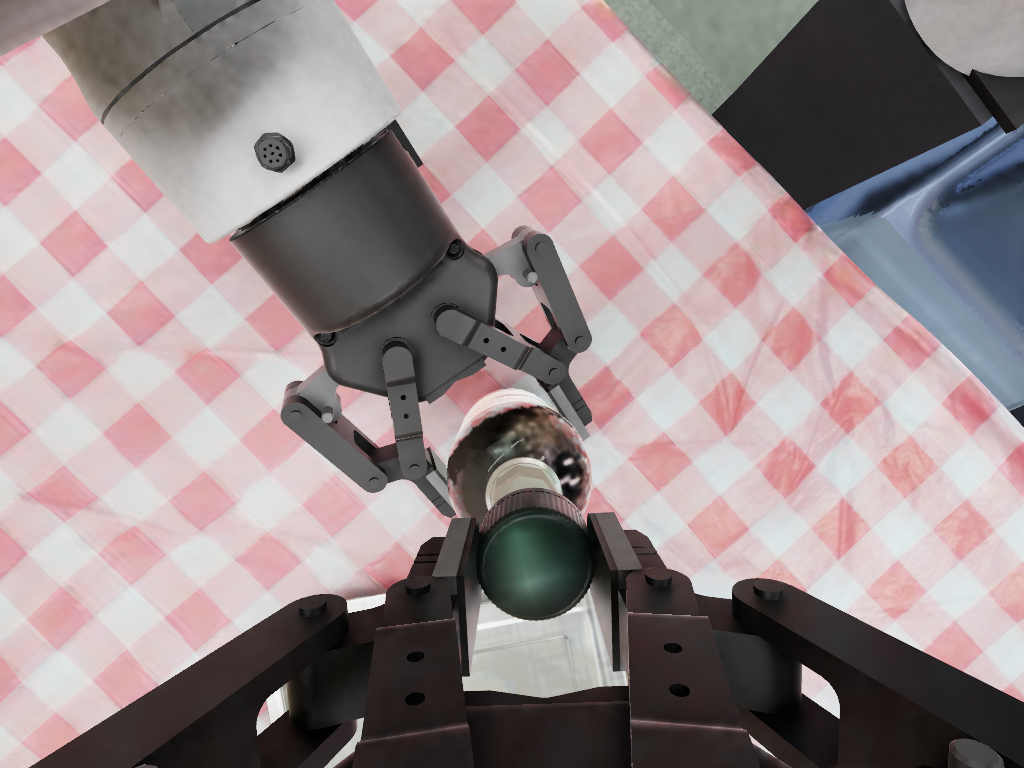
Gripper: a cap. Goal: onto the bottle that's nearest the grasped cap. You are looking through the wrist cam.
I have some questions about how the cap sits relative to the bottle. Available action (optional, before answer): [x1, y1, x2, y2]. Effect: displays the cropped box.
[440, 410, 680, 650]
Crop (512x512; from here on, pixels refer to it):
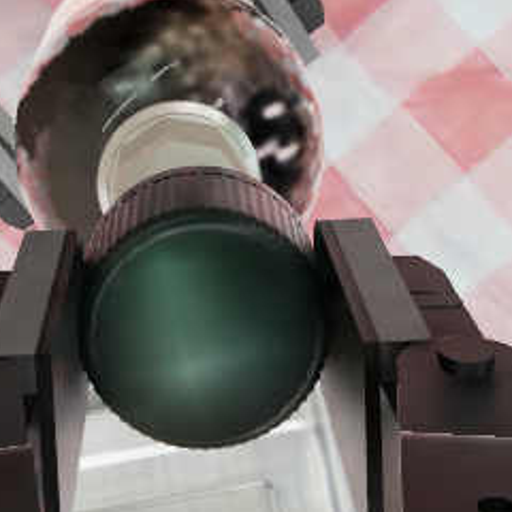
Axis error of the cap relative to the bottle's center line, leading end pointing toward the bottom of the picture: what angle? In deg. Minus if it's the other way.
-4
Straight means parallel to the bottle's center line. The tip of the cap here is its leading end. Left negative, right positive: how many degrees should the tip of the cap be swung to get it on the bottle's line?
-3°
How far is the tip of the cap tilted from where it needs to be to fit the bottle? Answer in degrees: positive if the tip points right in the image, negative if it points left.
+3°
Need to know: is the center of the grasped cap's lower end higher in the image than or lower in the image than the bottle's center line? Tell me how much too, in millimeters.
Higher, 2 mm
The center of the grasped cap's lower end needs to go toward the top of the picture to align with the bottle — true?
No
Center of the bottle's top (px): [184, 205]
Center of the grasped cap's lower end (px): [200, 277]
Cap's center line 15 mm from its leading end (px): [203, 327]
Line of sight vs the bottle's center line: 15°
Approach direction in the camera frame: [-0.04, -0.04, 1.00]
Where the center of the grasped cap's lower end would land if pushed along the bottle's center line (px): [179, 193]
